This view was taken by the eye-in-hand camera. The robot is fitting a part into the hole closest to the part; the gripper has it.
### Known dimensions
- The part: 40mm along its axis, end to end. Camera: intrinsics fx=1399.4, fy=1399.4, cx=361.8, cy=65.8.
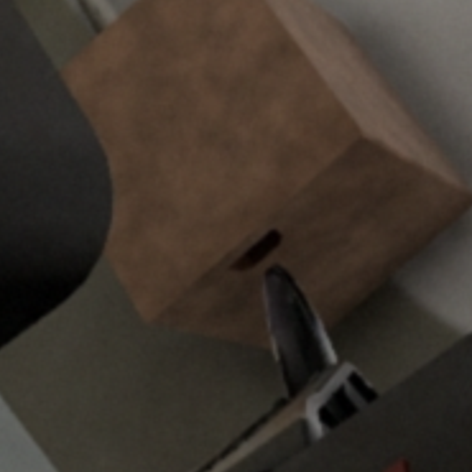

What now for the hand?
Swing the part's back end 11° to the right and 12° away from the viewer, pivoting on its leading end. Shift the part 1 mm to the left and 3 mm toward the viewer. Then push it straight in.
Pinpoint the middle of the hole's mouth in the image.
(258, 252)
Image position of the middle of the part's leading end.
(278, 271)
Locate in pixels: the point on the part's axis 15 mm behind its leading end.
(310, 361)
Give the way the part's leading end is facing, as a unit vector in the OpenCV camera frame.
[-0.32, -0.69, 0.65]
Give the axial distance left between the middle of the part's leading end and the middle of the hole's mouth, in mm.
3 mm
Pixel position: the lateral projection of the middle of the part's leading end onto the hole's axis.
(268, 267)
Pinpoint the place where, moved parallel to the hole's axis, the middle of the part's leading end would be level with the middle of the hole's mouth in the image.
(268, 256)
